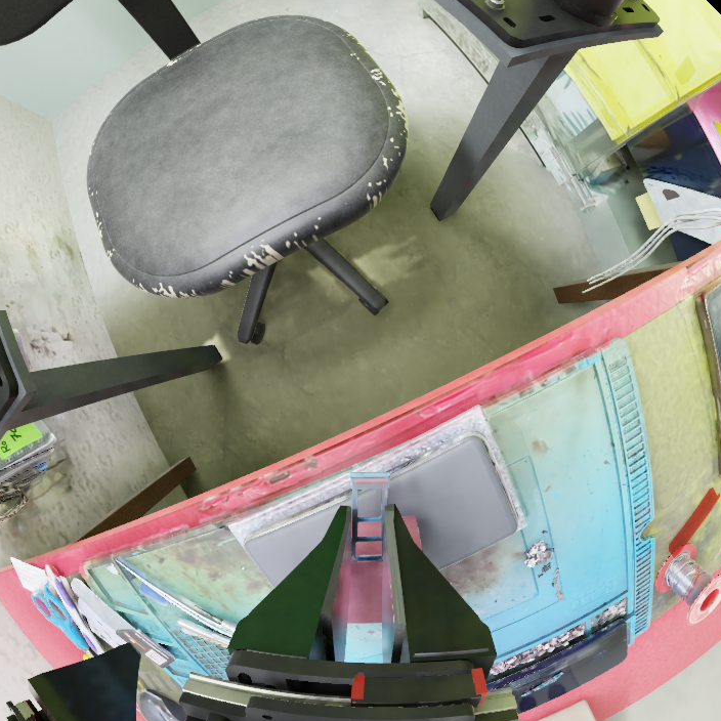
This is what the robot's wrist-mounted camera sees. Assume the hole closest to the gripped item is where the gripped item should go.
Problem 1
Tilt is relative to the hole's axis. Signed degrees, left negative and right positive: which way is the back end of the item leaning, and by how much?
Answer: +4°
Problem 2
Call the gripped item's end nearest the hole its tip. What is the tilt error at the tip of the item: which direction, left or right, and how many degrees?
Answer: Left, 4°
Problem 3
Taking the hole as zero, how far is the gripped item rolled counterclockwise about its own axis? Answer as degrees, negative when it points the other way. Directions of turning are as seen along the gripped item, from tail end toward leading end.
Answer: 3
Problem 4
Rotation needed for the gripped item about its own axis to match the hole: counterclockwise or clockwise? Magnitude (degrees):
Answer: Clockwise, 3°
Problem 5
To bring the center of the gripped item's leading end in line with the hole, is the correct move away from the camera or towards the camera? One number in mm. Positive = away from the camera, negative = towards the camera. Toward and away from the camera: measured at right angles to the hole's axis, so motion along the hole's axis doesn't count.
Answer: 7
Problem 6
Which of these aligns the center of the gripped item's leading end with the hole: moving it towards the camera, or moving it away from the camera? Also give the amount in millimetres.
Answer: Away, 7 mm
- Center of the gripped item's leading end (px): [368, 560]
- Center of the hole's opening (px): [372, 555]
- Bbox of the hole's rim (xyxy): [355, 554, 389, 557]
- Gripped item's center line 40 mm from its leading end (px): [370, 477]
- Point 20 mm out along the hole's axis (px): [370, 519]
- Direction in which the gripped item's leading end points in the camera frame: [0.01, 0.99, 0.11]
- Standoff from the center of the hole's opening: 3 mm
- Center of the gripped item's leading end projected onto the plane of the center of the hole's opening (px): [368, 565]
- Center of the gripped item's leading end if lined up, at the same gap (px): [372, 550]
